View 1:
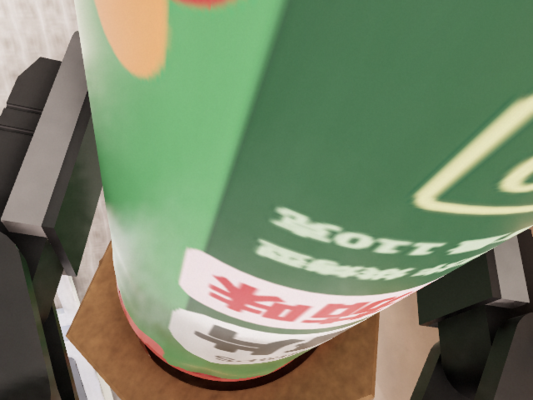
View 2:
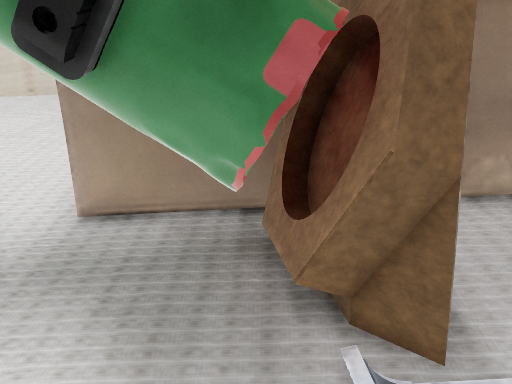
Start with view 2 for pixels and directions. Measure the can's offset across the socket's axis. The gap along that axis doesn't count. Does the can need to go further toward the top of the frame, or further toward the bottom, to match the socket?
Further toward the bottom

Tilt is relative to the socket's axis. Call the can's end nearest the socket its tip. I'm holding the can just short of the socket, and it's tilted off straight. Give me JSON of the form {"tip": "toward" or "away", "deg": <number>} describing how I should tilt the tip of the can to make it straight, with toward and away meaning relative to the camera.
{"tip": "away", "deg": 13}

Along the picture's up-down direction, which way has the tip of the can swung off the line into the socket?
Downward

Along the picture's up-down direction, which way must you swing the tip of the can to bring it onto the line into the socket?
Upward
